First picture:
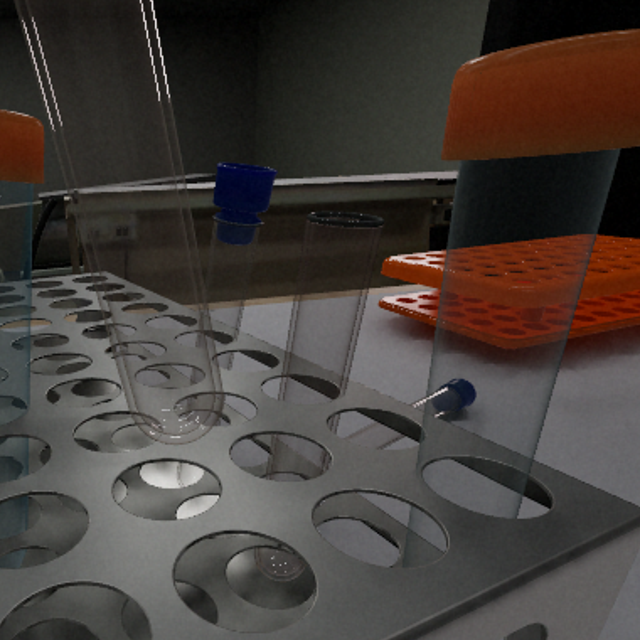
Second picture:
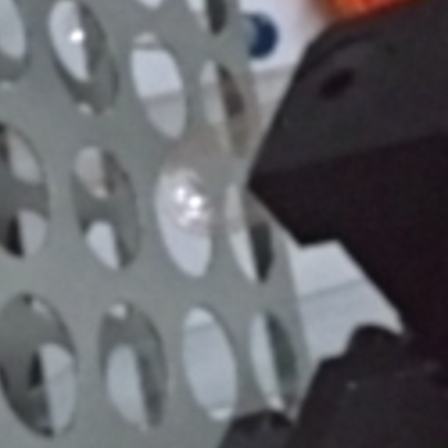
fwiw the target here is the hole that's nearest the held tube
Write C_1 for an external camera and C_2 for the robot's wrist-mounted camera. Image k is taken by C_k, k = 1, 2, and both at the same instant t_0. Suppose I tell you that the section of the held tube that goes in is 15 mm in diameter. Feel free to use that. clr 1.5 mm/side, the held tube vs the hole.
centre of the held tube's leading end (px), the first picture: [184, 436]
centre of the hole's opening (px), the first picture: [166, 486]
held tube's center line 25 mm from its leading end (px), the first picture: [150, 288]
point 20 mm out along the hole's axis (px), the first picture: [163, 378]
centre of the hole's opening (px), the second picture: [107, 207]
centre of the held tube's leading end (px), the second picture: [172, 199]
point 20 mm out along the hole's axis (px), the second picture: [226, 173]
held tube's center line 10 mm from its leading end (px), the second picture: [225, 178]
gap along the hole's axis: 9.3 mm
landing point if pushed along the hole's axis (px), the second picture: [119, 214]
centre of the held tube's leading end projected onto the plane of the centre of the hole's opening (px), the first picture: [184, 484]
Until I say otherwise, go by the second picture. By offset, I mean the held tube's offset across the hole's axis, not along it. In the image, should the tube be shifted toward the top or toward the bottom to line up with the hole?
Toward the top
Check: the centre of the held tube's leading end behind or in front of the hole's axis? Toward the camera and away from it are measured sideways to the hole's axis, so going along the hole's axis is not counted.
behind
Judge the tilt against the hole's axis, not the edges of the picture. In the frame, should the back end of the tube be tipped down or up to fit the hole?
down
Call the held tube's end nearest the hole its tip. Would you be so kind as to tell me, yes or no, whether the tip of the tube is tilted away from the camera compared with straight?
Yes
